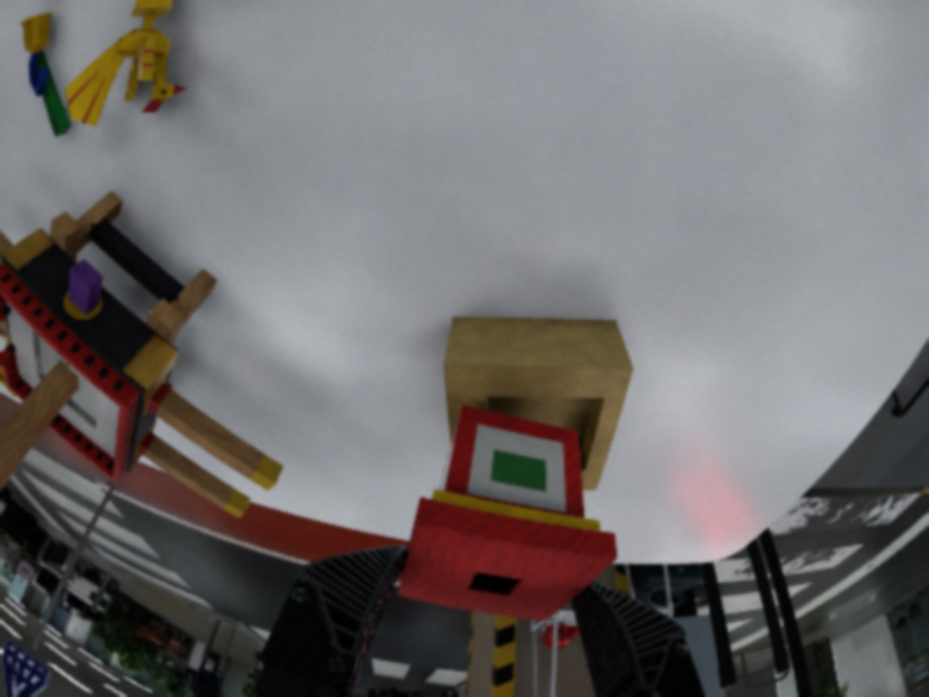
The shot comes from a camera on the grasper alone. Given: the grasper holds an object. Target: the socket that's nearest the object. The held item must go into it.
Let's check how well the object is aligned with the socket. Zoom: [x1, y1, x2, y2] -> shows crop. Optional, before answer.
[320, 370, 630, 680]
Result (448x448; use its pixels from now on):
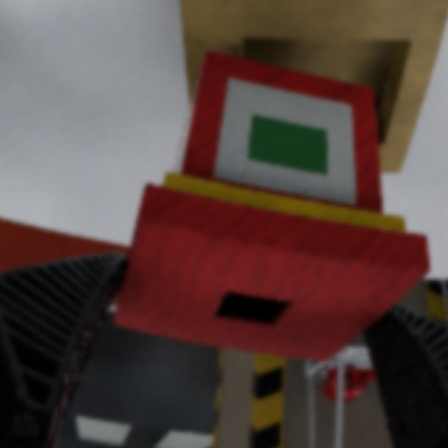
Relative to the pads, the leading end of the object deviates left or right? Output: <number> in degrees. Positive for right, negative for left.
0
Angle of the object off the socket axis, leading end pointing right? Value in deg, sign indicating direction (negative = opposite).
+2
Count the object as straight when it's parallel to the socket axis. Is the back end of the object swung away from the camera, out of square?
No
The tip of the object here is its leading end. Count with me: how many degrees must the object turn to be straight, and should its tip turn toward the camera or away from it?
2 degrees, toward the camera.
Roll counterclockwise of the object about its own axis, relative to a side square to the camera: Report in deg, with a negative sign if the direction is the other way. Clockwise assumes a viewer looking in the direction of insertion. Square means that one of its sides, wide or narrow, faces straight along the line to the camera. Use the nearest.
-13
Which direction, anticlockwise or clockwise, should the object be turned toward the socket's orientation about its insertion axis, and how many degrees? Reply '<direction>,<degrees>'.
anticlockwise,14
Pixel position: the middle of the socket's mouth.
(320, 96)
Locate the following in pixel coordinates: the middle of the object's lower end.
(268, 123)
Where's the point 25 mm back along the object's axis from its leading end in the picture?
(263, 183)
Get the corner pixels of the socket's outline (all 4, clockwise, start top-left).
(240, 37), (411, 40), (384, 144), (241, 142)
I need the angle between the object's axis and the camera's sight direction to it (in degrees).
49
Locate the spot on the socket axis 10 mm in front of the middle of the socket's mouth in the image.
(321, 118)
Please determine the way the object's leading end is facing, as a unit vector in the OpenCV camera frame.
[0.13, -0.56, 0.82]
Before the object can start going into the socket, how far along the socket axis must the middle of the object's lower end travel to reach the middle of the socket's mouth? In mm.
13.4 mm
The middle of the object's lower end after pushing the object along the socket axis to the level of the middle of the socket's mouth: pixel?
(269, 93)
